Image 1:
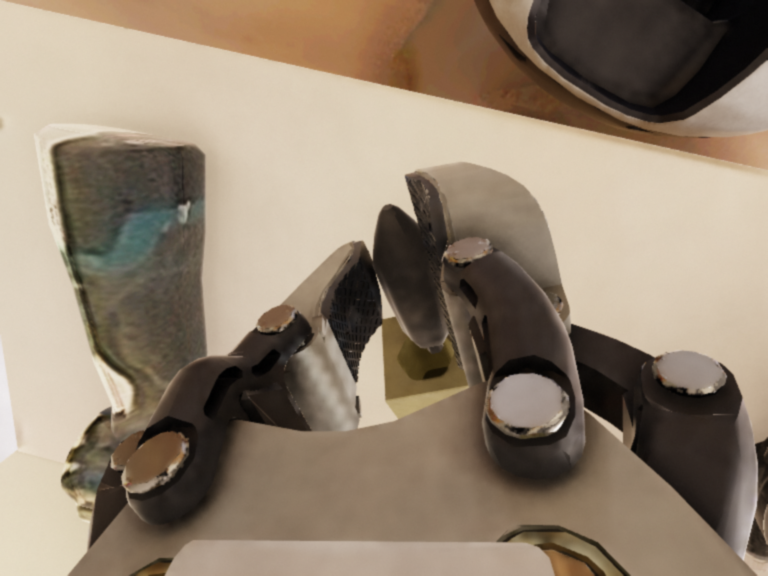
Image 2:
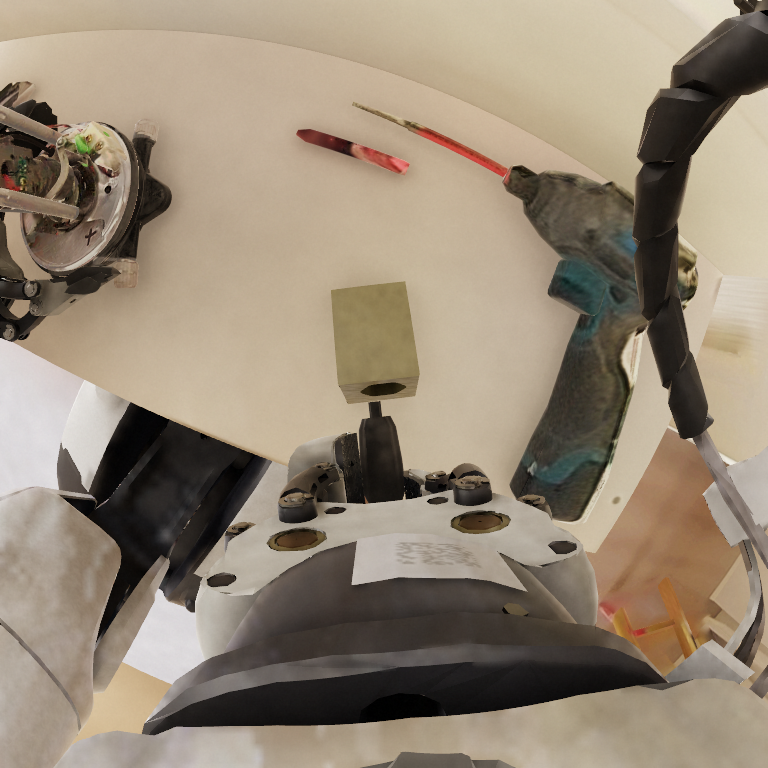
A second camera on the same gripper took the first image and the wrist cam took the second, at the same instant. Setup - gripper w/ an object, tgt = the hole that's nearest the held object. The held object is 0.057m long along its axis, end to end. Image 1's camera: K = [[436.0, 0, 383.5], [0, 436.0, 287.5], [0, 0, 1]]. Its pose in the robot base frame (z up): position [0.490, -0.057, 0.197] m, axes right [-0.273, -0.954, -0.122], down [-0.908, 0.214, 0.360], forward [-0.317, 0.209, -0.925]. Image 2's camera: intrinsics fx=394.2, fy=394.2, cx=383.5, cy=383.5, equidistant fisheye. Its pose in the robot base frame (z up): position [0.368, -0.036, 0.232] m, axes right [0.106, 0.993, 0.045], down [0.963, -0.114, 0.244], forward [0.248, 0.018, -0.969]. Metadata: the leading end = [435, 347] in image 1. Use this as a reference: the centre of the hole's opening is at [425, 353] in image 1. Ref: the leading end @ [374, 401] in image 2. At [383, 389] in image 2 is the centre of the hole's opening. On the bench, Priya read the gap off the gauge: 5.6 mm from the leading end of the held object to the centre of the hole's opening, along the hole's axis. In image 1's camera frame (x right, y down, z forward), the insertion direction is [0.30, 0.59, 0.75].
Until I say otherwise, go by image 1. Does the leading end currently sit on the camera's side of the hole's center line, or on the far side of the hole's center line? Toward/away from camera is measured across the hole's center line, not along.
camera's side
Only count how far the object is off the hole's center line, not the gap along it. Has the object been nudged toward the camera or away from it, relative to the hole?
Toward it
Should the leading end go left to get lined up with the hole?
yes
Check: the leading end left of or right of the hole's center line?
right
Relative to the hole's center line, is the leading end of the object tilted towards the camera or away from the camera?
towards
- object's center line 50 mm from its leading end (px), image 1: [394, 228]
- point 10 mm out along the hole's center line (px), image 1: [418, 339]
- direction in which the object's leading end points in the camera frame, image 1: [0.30, 0.74, 0.60]
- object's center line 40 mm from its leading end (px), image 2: [384, 489]
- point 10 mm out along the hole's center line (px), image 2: [385, 410]
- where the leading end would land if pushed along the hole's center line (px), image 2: [372, 389]
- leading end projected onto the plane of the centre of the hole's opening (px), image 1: [438, 355]
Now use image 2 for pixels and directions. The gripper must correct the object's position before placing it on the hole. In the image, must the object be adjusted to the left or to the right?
To the right
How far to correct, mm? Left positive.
-4.7 mm
